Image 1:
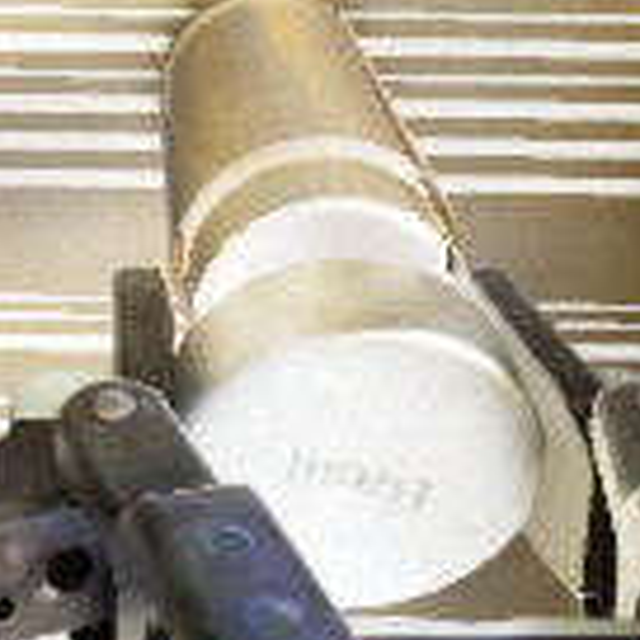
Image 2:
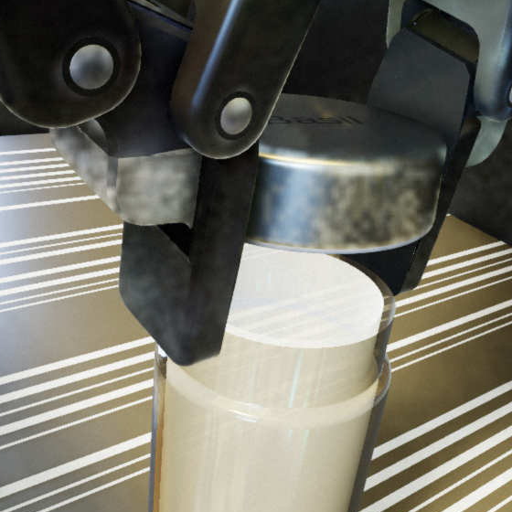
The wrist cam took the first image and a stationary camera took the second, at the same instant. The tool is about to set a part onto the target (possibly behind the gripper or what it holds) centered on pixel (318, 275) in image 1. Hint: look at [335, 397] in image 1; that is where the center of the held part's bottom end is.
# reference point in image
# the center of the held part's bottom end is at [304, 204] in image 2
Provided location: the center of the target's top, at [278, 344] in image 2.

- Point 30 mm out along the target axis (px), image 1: [357, 407]
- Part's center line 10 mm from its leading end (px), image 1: [350, 457]
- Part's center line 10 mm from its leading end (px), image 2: [309, 144]
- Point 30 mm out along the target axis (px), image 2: [300, 190]
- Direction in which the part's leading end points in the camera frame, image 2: [-0.12, 0.86, 0.49]
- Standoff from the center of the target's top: 27 mm
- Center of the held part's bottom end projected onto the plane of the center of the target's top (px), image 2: [284, 338]
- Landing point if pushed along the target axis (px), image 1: [303, 281]
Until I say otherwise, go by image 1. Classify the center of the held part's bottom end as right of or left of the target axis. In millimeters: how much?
Left, 2 mm
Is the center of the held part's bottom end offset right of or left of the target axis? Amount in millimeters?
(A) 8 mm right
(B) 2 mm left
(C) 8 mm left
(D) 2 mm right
B
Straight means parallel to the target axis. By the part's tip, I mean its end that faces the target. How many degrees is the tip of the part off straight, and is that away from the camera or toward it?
5°, toward the camera
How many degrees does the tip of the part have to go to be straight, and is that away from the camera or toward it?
5°, away from the camera
